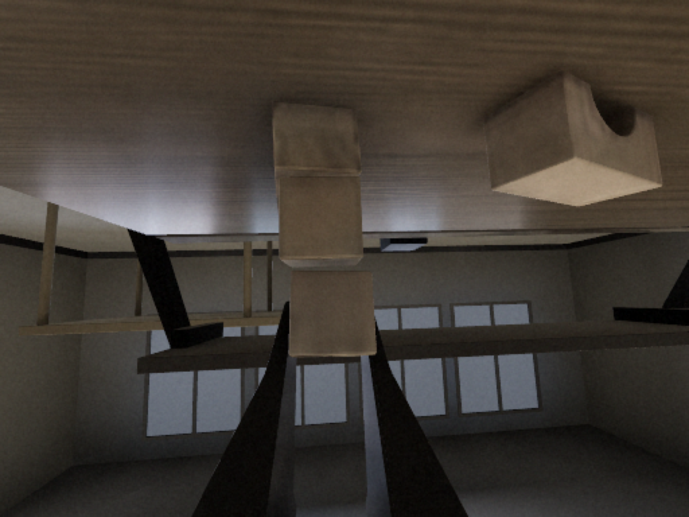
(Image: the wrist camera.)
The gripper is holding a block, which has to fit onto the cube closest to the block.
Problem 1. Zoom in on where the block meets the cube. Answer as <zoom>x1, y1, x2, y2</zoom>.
<zoom>280, 240, 450, 410</zoom>
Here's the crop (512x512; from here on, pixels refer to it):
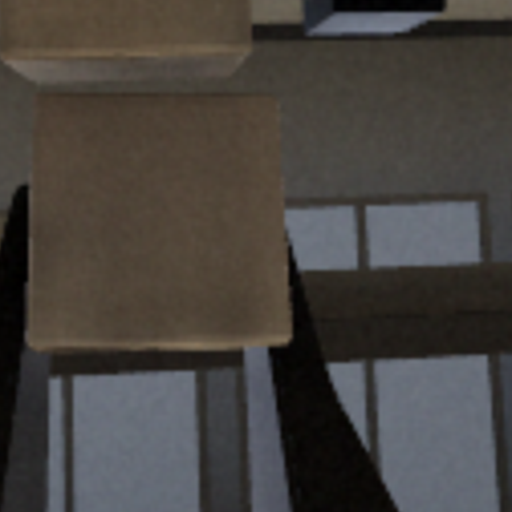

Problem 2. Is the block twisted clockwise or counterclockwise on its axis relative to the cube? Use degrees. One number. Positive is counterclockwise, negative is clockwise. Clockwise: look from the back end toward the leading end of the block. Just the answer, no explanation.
-4.9

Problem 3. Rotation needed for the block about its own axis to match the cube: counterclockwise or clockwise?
counterclockwise

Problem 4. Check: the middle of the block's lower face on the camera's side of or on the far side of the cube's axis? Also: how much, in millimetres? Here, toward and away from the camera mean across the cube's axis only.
Unclear from this view: somewhere between 6 mm to the camera's side and 14 mm to the far side. A closer look or another angle would help.

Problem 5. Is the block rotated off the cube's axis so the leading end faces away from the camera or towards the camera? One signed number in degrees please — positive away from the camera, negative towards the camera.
10.7

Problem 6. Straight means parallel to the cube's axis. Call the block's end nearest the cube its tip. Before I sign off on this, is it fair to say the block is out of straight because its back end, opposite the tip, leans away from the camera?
No

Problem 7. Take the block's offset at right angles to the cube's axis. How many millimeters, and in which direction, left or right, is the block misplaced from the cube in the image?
2 mm, right

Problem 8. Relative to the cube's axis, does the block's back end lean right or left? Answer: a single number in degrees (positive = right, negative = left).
-1.3

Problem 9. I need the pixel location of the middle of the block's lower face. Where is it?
(147, 122)

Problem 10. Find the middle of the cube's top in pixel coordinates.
(129, 71)

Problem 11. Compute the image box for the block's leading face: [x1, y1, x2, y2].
[32, 89, 279, 147]

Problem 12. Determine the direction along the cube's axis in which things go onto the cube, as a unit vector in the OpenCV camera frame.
[-0.03, -0.99, 0.13]

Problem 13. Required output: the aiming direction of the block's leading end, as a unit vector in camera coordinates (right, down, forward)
[-0.02, -0.95, 0.31]

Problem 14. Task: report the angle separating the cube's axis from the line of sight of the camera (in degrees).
83.5

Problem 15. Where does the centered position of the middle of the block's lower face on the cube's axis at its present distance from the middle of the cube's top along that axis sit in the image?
(130, 120)

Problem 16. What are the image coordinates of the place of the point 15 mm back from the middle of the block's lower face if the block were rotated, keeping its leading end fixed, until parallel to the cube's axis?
(150, 236)

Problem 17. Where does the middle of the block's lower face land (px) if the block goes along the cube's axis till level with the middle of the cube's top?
(146, 74)
